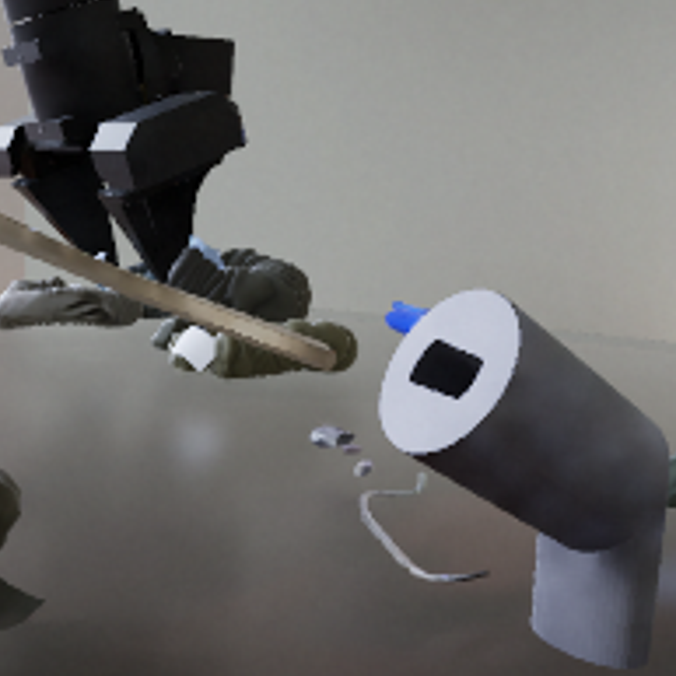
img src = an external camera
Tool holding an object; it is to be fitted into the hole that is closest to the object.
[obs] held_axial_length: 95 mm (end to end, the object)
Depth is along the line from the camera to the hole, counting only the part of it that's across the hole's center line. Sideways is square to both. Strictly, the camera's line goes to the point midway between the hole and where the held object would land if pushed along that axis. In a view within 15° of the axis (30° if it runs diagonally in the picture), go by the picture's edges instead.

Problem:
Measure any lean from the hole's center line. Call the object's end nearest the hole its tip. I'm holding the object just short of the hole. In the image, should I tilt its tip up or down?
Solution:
Down
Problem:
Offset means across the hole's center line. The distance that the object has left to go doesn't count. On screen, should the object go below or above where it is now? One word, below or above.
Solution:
above
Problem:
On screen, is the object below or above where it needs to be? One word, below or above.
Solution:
below
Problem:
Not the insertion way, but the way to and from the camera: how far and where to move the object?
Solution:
4 mm farther from the camera
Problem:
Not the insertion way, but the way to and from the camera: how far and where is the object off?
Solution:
4 mm too close to the camera
